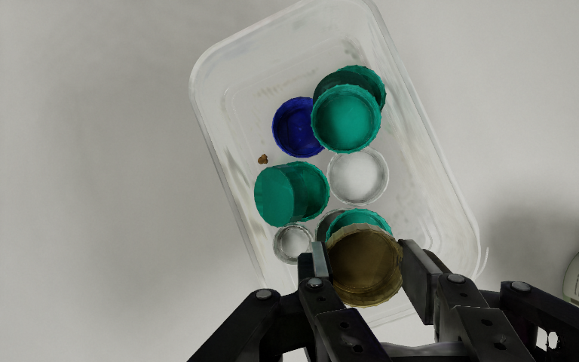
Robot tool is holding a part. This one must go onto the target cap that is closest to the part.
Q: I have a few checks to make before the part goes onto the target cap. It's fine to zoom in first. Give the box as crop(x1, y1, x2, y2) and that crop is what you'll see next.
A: crop(280, 192, 450, 362)
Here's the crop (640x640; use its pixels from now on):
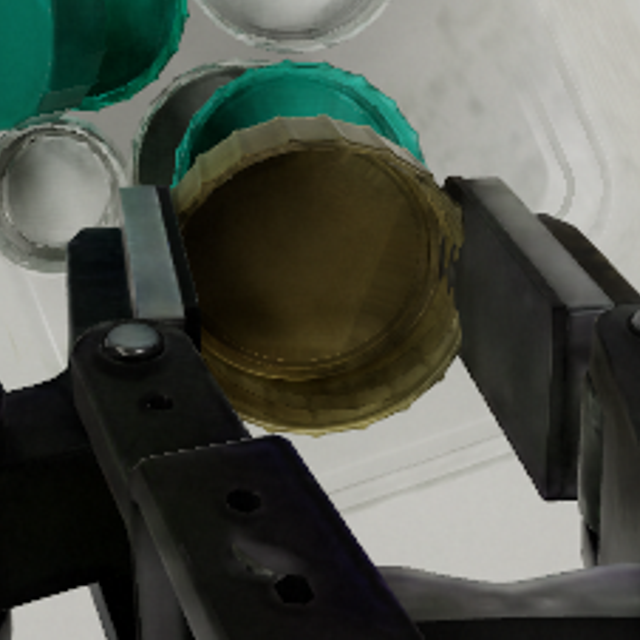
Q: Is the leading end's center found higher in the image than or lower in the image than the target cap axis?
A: lower
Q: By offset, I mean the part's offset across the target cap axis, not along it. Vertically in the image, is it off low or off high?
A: Low
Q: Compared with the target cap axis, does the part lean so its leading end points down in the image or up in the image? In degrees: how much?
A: up, 14°
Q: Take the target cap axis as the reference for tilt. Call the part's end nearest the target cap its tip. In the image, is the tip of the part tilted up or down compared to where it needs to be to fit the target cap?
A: up
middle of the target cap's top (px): (300, 190)
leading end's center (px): (299, 251)
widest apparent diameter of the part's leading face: 298 px
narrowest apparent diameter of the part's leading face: 271 px
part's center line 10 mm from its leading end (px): (315, 287)
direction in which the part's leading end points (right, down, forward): [0.02, -0.21, 0.98]
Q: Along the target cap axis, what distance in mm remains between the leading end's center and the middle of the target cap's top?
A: Can't tell exactly when looking along the axis: about 18 to 39 mm. A side view would help.
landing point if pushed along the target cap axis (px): (285, 210)
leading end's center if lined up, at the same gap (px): (318, 227)
